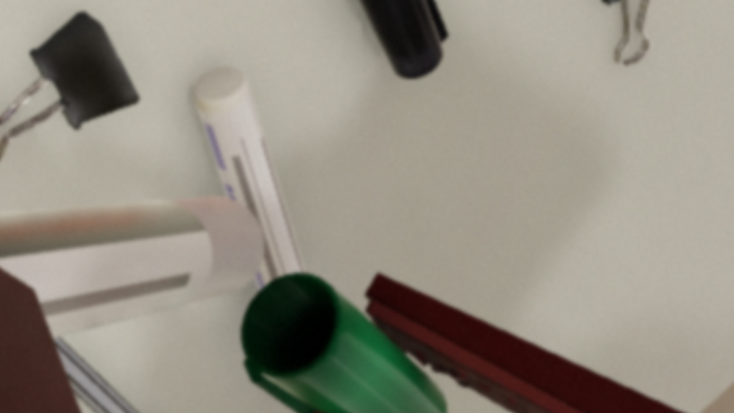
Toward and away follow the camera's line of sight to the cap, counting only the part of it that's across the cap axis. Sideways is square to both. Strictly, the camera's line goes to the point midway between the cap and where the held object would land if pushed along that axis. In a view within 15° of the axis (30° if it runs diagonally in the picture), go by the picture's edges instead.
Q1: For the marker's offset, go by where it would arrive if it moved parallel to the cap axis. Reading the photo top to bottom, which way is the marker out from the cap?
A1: Toward the top
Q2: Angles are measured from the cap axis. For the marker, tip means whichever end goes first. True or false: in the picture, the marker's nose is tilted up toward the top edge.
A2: True
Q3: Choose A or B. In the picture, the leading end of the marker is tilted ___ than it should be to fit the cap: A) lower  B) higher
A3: B
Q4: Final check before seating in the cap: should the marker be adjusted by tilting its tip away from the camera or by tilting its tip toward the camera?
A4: It should be adjusted by tilting its tip 25° toward the camera.
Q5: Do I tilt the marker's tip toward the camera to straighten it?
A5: Yes.
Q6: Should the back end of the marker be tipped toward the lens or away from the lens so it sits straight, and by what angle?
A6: Away from the lens, 25°
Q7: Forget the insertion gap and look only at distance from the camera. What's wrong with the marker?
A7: Too far from the camera.
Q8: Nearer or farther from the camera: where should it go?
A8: nearer
